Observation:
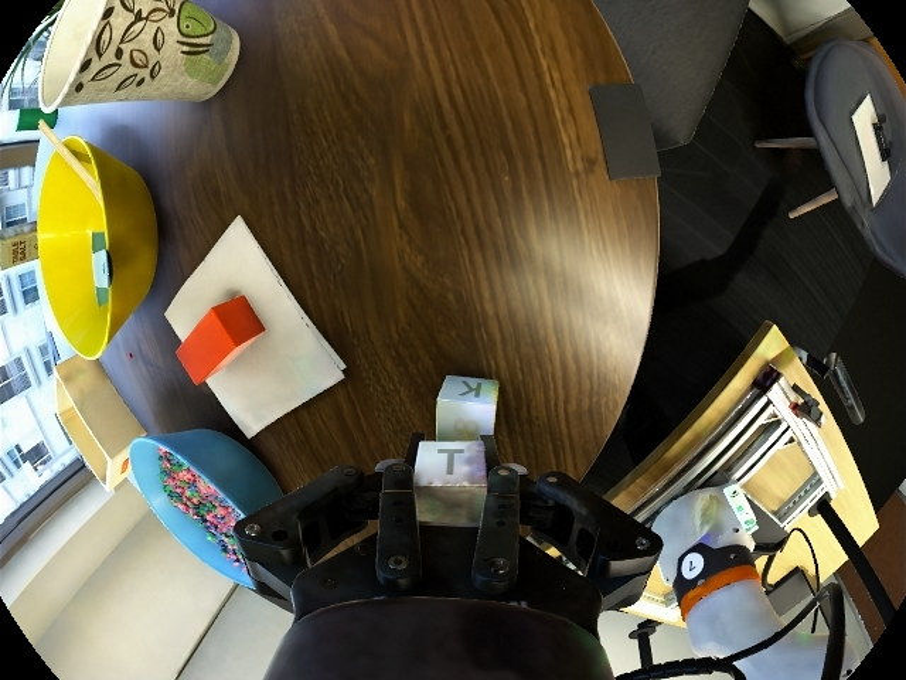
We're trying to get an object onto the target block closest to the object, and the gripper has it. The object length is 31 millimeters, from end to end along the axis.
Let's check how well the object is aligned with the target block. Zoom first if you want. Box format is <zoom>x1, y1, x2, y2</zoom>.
<zoom>360, 390, 560, 590</zoom>
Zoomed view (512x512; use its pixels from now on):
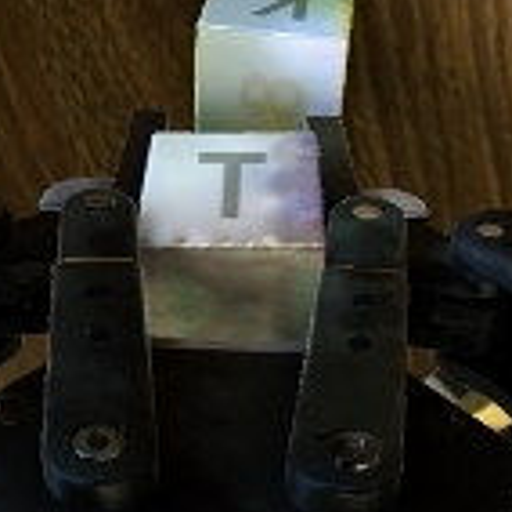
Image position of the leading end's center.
(235, 194)
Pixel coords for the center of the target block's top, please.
(267, 96)
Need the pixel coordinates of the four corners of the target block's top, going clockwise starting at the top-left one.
(194, 24), (348, 40), (335, 162), (194, 145)
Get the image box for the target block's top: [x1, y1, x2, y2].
[194, 24, 348, 162]
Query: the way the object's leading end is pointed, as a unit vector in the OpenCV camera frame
[0.03, -0.33, 0.95]
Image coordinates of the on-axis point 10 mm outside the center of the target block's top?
(260, 125)
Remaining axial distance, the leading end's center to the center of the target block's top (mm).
19.8 mm
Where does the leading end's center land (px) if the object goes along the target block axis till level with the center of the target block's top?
(251, 132)
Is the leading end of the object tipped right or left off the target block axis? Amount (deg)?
left, 8 degrees
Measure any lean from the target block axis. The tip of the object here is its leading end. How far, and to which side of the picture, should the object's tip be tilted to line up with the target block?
8° to the right
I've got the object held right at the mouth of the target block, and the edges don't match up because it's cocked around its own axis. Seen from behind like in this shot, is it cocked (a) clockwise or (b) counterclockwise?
b
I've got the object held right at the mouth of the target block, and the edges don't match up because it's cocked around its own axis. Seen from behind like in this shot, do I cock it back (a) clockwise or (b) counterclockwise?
a
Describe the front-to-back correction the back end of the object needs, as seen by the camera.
Leaning away from the camera
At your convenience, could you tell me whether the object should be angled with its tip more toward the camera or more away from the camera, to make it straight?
Toward
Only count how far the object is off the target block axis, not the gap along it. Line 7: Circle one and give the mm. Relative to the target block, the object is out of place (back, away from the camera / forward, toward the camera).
Back, away from the camera, 9.7 mm
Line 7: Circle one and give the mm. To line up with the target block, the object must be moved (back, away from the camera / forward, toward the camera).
Forward, toward the camera, 9.7 mm
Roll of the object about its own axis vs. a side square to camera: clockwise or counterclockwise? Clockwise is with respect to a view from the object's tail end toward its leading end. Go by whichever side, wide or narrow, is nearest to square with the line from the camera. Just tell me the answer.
counterclockwise
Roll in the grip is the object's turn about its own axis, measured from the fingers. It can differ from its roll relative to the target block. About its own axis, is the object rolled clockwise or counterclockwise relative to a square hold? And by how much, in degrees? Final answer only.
counterclockwise, 2 degrees
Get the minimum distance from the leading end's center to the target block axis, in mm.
9.8 mm
